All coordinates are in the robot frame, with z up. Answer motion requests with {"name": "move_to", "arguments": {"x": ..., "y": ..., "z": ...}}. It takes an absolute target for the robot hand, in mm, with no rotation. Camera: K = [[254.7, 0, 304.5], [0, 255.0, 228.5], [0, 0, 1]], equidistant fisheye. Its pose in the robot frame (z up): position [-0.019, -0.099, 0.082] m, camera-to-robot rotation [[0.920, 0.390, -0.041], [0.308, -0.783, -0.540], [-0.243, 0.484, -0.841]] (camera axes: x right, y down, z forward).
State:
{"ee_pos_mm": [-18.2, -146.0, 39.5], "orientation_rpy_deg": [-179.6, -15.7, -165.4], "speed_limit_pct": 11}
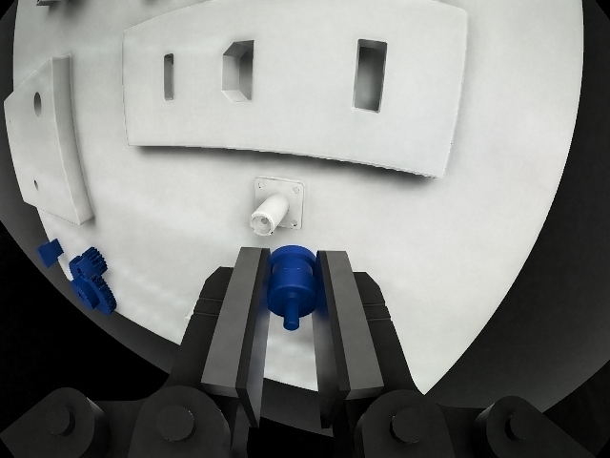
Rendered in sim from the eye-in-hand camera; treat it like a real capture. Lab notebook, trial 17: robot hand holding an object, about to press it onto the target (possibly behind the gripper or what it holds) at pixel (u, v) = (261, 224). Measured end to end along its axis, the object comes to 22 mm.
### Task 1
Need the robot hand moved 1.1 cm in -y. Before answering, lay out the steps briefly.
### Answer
Now at [-18.2, -146.0, 39.5]
Move by [0.0, -11.0, 0.0]
x: -18.2 + 0.0 = -18.2
y: -146.0 - 11.0 = -157.0
z: 39.5 + 0.0 = 39.5
So: {"name": "move_to", "arguments": {"x": -18.2, "y": -157.0, "z": 39.5}}
